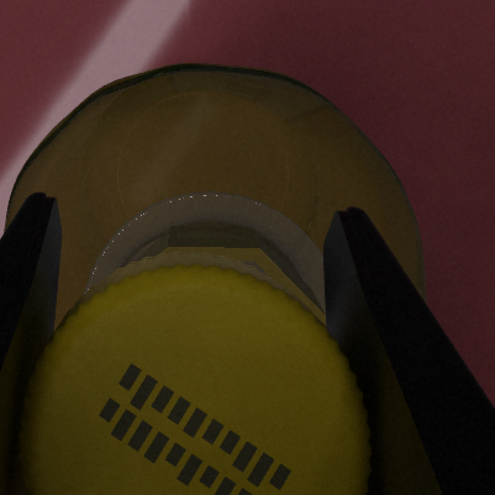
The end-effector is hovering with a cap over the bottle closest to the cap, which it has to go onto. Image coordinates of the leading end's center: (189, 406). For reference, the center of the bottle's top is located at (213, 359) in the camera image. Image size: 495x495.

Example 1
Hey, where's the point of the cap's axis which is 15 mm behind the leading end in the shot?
(192, 436)
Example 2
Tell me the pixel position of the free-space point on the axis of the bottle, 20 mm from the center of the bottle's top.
(217, 415)
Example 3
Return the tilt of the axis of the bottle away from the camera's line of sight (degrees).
14°
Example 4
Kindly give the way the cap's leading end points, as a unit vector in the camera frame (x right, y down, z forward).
[0.05, 0.16, 0.99]
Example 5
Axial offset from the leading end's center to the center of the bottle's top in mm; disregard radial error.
Can't tell exactly when looking along the axis: roughly 0 to 12 mm. A look from the side would help.
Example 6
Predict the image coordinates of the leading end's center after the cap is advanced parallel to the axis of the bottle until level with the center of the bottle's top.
(189, 388)
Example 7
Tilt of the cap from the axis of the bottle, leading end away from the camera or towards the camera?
Away
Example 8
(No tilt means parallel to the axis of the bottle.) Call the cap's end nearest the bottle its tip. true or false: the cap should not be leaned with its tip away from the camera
true
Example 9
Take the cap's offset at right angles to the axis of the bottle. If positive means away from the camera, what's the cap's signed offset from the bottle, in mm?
+3 mm
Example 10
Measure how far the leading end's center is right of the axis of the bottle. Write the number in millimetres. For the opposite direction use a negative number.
-3
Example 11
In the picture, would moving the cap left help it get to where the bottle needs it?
No
